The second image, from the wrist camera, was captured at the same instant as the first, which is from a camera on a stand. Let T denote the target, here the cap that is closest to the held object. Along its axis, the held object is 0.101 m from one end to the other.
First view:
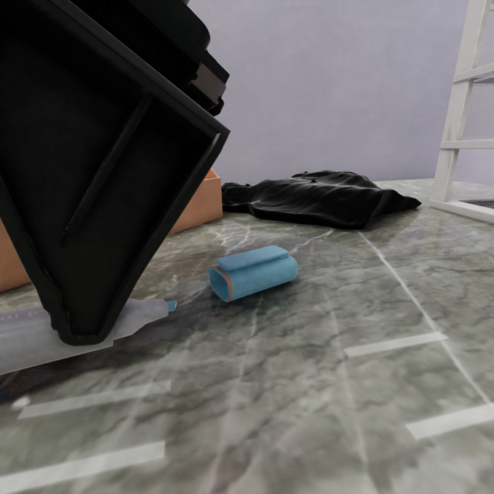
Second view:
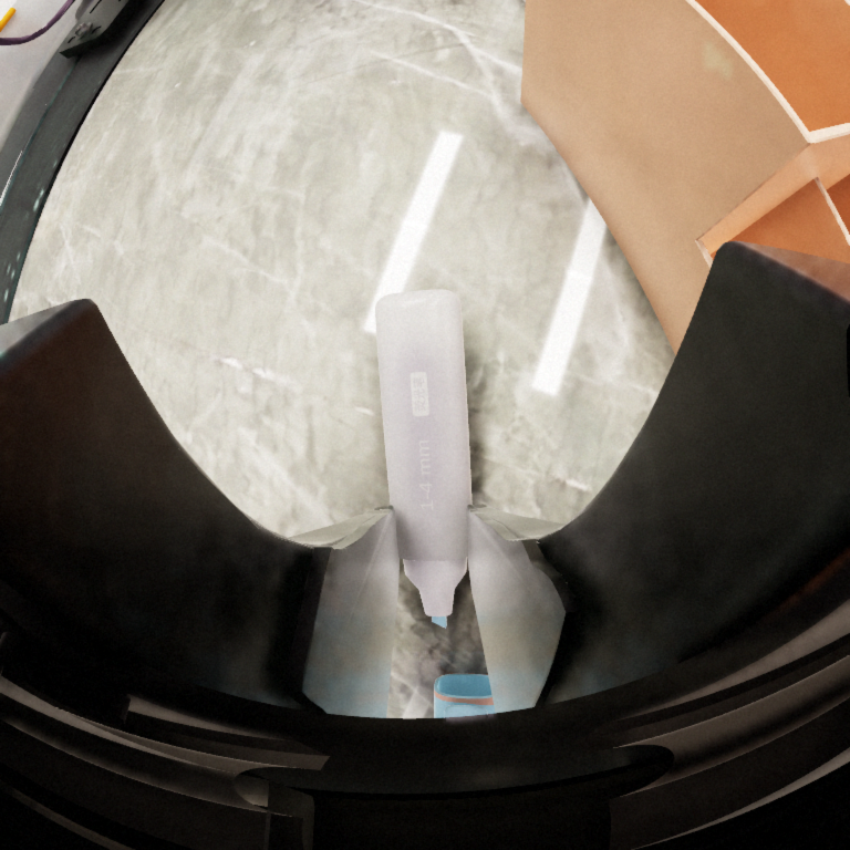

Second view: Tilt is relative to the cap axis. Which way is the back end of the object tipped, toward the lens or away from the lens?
Toward the lens
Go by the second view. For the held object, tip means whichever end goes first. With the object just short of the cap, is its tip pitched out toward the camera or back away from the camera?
Back away from the camera
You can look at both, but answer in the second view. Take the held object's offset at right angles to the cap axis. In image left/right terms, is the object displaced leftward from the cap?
Yes
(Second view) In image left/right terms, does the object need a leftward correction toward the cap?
No
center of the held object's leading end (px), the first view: (177, 303)
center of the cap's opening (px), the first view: (218, 283)
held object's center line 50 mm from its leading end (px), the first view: (34, 333)
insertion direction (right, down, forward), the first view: [0.85, -0.20, 0.49]
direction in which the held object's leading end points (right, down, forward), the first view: [0.82, -0.08, 0.57]
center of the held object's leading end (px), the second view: (442, 626)
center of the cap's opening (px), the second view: (468, 685)
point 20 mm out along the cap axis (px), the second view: (470, 636)
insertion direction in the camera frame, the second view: [0.00, 1.00, 0.03]
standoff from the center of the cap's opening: 24.1 mm
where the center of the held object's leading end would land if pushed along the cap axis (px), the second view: (441, 686)
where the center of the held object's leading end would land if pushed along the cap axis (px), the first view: (226, 288)
